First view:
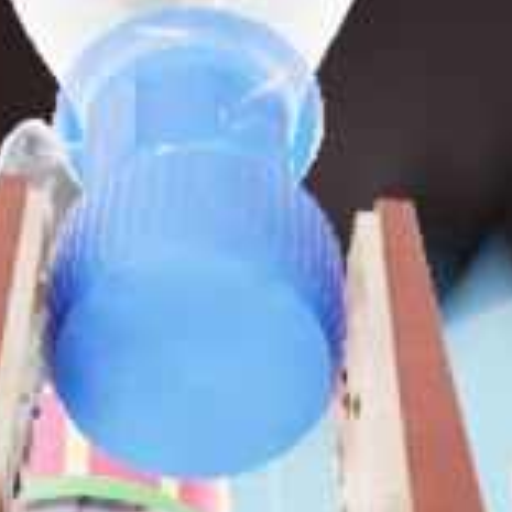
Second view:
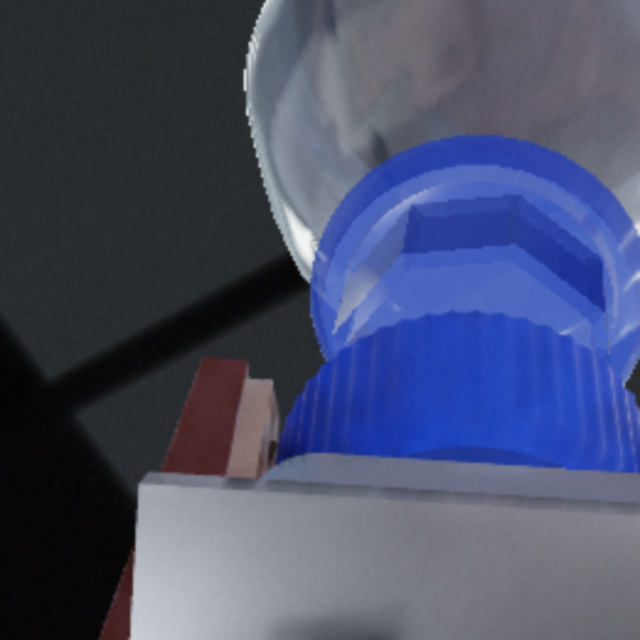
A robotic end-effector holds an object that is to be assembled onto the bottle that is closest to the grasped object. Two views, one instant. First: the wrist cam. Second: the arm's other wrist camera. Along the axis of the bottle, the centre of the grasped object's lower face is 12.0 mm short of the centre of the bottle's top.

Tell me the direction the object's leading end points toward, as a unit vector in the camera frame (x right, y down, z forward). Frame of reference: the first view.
[0.02, -0.40, 0.92]

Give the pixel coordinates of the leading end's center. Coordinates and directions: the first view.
[196, 271]

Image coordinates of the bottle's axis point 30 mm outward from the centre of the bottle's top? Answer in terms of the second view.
[458, 556]

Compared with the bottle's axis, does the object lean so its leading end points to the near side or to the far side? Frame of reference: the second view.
Near side

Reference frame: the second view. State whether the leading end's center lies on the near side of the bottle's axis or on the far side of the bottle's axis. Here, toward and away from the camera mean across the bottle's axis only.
Far side

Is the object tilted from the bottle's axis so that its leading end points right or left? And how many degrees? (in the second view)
Left, 3 degrees

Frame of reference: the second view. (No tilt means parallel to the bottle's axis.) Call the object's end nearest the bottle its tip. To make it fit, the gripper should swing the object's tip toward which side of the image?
Right

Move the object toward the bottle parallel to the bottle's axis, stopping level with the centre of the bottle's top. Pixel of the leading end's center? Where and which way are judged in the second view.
[471, 407]

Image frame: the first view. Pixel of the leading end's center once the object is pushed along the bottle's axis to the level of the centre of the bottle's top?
[194, 195]

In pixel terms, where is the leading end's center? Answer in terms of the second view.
[465, 473]

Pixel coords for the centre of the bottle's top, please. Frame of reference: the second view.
[474, 375]

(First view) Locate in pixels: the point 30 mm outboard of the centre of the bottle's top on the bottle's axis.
[199, 424]

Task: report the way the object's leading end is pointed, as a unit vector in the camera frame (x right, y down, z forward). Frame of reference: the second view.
[-0.03, -0.52, 0.85]

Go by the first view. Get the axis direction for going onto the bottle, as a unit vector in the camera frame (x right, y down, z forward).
[-0.03, -0.50, 0.86]

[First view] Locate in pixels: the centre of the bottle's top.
[192, 216]
